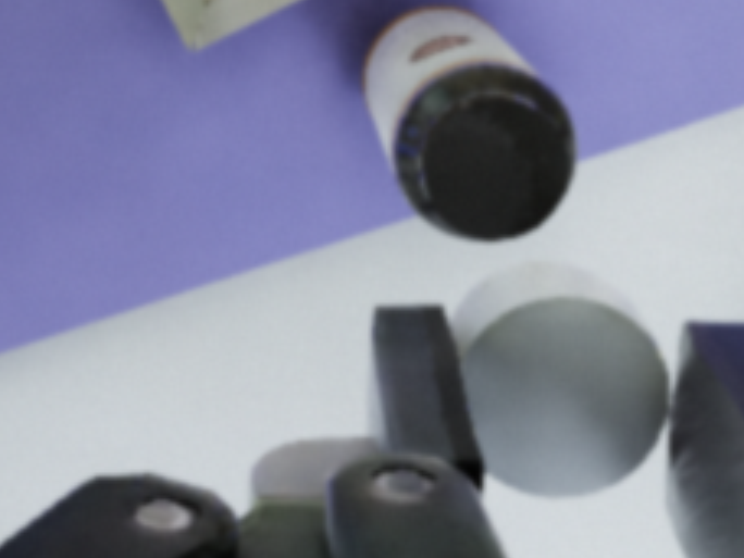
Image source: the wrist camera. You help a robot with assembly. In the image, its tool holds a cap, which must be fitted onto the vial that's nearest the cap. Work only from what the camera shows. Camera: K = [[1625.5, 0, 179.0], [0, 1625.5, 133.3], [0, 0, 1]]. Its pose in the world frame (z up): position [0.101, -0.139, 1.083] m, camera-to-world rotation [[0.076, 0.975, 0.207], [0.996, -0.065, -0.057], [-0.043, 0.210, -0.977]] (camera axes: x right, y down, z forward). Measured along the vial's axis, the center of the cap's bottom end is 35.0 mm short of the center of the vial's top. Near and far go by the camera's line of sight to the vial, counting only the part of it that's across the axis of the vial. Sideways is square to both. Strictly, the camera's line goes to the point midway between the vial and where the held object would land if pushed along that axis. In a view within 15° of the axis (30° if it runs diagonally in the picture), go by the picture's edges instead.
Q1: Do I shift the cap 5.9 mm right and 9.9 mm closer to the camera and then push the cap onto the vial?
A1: Yes. It's already straight, so go ahead.

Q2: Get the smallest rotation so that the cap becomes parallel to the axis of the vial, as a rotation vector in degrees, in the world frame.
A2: [-1, 1, 0]

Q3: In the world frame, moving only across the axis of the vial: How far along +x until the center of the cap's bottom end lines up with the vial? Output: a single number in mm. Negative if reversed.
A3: -11.5

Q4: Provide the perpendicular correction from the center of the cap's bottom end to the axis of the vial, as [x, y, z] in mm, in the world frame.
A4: [-11.5, 0.9, 0.0]

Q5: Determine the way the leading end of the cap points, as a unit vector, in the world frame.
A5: [0.01, 0.02, -1.00]

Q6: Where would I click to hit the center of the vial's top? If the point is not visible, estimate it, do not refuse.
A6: (496, 170)

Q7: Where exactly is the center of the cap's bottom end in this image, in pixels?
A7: (540, 353)

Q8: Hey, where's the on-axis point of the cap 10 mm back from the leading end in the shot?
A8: (555, 387)

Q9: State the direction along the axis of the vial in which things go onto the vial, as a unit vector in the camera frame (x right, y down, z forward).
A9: [0.04, -0.21, 0.98]

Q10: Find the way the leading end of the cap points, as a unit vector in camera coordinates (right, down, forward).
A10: [0.07, -0.20, 0.98]

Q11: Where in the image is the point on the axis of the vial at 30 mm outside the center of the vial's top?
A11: (537, 235)

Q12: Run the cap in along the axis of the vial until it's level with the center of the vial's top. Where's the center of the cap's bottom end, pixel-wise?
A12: (492, 259)

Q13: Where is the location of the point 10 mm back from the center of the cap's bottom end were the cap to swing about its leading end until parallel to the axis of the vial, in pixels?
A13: (558, 387)

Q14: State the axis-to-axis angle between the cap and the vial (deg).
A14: 1.4 degrees
